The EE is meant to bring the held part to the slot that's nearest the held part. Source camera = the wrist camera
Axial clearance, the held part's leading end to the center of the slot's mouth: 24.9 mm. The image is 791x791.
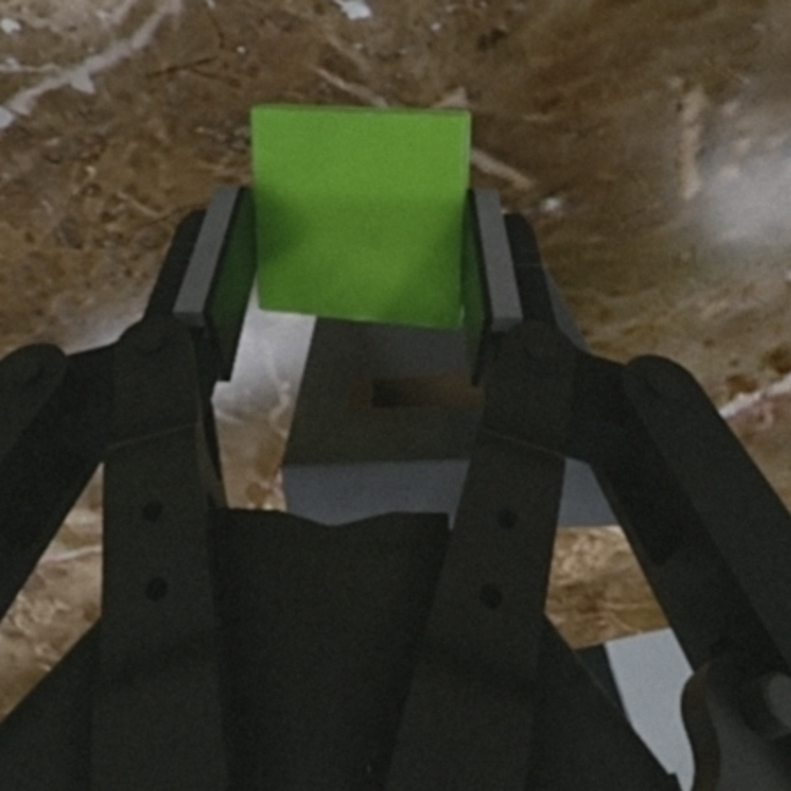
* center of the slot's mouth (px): [469, 389]
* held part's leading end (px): [359, 313]
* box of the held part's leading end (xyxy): [256, 297, 463, 332]
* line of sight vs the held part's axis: 67°
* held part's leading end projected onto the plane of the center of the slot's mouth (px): [366, 400]

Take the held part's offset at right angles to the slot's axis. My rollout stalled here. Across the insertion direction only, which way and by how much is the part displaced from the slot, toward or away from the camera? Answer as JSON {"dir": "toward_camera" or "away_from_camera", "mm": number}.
{"dir": "toward_camera", "mm": 3.3}

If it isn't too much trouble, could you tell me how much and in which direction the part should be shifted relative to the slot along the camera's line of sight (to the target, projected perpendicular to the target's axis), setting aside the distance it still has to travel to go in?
3.3 mm away from the camera

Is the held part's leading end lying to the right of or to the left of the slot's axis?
left

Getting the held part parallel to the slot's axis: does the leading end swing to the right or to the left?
right

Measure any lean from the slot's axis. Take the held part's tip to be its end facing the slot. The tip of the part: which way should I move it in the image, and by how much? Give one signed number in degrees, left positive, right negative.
-4°

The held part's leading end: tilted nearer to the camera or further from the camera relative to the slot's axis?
nearer

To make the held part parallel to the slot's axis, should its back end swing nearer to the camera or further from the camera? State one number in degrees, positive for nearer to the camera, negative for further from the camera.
6

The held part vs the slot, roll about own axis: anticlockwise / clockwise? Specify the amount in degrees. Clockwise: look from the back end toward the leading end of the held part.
clockwise, 10°

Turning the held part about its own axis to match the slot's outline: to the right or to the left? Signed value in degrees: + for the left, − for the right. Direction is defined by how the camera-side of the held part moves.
-10

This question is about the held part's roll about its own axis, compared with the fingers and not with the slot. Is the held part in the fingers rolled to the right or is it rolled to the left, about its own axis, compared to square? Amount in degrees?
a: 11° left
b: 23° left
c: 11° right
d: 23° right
a
